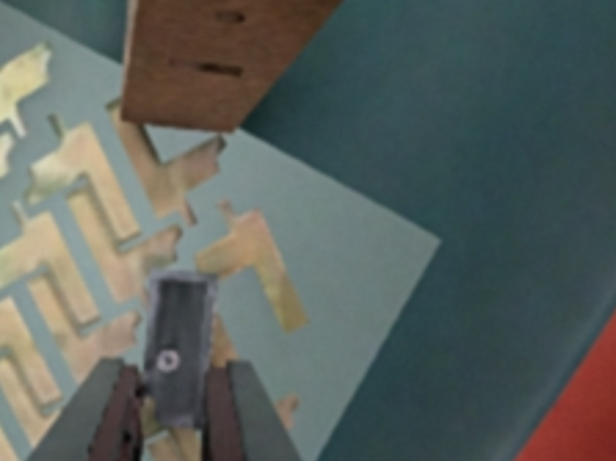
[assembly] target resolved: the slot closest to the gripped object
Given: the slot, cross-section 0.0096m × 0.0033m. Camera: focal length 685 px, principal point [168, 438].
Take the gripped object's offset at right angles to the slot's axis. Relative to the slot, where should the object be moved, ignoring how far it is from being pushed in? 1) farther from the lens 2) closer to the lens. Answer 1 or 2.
1
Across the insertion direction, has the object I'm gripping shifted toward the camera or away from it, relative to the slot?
It has shifted toward the camera.
